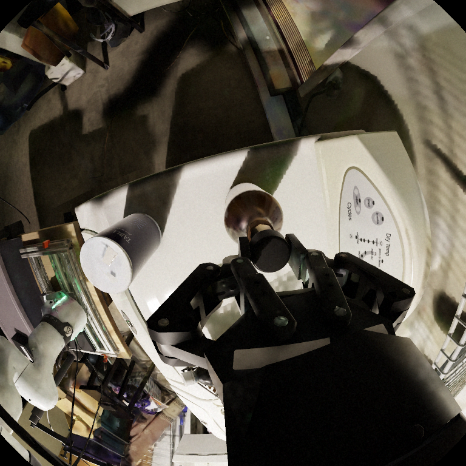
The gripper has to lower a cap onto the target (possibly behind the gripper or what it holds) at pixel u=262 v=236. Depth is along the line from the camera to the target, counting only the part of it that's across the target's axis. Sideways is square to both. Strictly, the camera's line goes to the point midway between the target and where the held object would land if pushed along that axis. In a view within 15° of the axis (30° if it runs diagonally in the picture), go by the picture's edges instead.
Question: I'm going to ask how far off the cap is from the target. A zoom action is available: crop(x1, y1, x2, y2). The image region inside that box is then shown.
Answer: crop(210, 200, 310, 300)
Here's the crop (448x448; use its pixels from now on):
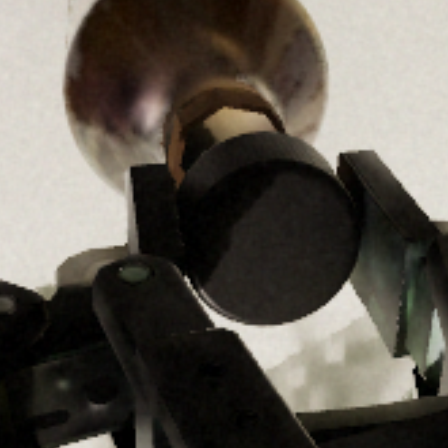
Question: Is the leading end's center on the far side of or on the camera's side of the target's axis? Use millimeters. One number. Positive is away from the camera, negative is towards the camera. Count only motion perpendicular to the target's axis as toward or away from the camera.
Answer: +2.5
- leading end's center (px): [258, 213]
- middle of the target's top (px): [233, 161]
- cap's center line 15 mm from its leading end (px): [274, 249]
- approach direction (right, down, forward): [-0.02, -0.30, 0.95]
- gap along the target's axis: 22.5 mm
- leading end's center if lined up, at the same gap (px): [253, 201]
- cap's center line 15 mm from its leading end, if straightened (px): [274, 247]
